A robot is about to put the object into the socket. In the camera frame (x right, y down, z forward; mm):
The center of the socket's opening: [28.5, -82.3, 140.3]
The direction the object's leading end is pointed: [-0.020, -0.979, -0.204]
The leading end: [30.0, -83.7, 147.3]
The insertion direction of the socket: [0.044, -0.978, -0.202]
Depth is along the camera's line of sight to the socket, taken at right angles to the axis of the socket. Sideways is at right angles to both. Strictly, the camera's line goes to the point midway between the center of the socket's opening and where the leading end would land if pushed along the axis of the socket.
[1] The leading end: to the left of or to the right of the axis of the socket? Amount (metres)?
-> Right, 0.0003 m
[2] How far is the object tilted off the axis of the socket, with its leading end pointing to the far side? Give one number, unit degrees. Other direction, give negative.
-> -1
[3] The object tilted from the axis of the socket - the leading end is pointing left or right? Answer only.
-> Left
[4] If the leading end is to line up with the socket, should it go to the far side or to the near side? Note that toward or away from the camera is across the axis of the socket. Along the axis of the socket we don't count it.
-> Near side
